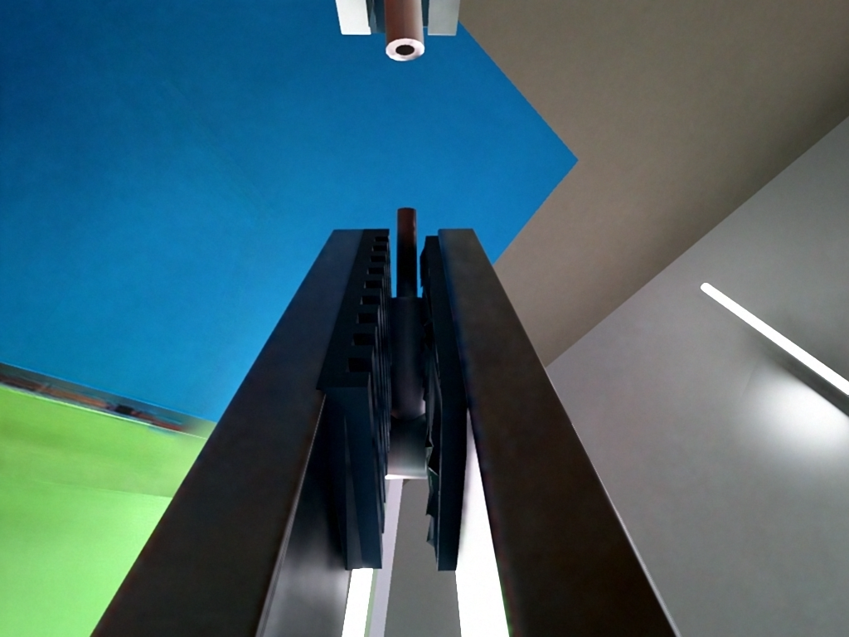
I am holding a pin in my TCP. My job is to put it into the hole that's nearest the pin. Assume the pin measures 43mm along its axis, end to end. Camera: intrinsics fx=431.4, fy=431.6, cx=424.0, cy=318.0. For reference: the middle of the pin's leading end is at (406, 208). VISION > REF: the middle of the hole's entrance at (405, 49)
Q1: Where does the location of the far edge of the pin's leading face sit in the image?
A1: (406, 211)
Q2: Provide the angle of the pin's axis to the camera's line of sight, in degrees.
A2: 72°
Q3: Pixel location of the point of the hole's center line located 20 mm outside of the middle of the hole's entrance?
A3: (406, 168)
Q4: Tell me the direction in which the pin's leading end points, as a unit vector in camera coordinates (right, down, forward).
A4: [-0.01, -1.00, 0.06]
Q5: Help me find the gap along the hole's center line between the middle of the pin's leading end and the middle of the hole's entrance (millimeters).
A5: 27.4 mm
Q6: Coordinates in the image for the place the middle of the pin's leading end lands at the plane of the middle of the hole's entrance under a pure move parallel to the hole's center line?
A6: (405, 39)
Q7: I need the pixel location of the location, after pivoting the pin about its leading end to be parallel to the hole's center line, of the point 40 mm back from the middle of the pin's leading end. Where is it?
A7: (408, 452)
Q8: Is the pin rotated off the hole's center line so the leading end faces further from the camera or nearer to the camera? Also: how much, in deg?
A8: Further, 4°
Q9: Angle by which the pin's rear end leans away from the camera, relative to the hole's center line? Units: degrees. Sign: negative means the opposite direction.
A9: -4
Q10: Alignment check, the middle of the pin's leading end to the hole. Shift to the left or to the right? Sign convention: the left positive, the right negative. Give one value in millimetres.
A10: 0.0
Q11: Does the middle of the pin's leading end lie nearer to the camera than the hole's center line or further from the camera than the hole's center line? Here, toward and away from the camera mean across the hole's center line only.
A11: Nearer
